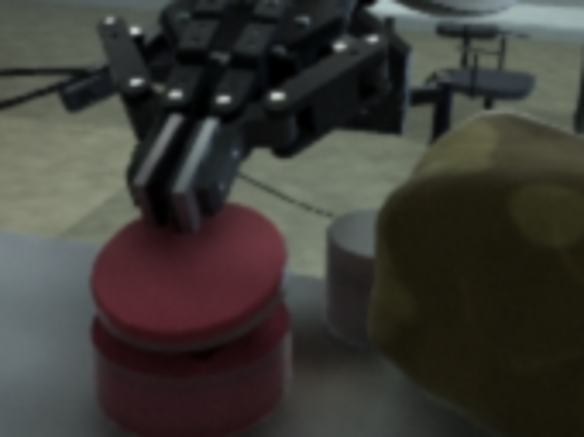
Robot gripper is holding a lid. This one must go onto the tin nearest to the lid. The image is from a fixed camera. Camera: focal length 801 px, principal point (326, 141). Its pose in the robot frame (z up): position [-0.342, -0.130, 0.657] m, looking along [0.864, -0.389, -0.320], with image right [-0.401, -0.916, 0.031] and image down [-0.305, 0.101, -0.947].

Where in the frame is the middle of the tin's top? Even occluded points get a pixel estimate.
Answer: (192, 319)
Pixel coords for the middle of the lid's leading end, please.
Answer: (193, 277)
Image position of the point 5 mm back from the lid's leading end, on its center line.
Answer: (191, 266)
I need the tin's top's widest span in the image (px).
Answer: 200
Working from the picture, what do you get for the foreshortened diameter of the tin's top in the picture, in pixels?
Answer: 104
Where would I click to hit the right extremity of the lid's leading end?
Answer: (289, 263)
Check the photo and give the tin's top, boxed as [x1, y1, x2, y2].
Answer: [90, 272, 290, 378]
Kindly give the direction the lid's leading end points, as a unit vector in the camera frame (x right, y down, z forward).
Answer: [0.05, 0.83, 0.55]
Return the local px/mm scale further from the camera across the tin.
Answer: 1.6
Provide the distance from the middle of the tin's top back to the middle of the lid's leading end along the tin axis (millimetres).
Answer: 12.1
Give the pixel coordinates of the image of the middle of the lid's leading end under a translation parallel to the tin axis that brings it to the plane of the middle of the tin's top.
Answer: (193, 309)
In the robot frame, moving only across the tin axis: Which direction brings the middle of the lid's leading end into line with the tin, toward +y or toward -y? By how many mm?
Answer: 2.2 mm +y
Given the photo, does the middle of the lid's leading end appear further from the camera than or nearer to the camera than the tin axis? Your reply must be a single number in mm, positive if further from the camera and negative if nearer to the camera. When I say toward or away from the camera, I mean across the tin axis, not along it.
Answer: 6.5
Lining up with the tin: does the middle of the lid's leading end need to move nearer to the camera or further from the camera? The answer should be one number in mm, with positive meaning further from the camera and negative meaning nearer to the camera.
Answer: -6.5
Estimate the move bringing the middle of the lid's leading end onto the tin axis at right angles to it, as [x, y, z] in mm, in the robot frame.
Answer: [-6.1, 2.2, 0.0]
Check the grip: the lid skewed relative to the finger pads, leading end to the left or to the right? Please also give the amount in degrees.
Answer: Unclear from this view: somewhere between 16° left and 19° right. I'd look again from closer, or from another side.
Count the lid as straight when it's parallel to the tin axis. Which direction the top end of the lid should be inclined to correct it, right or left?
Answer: It should be inclined to the right.
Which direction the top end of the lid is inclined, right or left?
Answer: It is inclined to the left.
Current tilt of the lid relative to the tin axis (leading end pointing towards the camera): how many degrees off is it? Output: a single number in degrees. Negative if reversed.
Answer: -14
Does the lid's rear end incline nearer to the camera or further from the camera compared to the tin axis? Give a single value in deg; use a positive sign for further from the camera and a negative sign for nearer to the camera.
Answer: -14
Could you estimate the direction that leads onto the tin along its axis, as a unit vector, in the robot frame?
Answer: [0.00, 0.00, -1.00]
